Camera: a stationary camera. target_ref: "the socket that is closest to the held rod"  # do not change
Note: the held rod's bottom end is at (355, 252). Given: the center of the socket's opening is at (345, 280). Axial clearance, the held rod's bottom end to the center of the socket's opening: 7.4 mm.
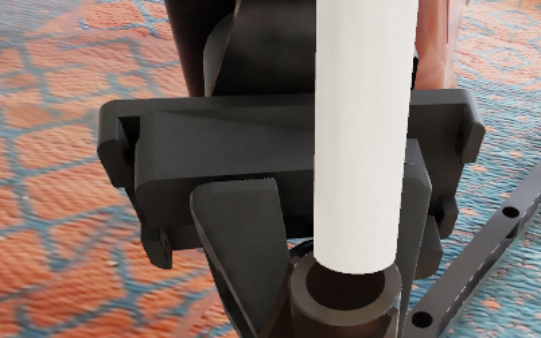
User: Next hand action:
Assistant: Swing the held rod's tail end 2 degrees to the left and 16 degrees toward the viewer, pivoting on its bottom. Move the held rod 1.5 mm to the left. Then slide it straight in.
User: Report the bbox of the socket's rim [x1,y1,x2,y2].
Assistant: [305, 252, 385, 310]
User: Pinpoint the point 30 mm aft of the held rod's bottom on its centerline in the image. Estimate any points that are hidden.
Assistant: (364, 67)
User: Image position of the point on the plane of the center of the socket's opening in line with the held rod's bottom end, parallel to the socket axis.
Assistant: (354, 282)
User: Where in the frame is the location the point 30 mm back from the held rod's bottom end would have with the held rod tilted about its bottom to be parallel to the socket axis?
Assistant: (356, 91)
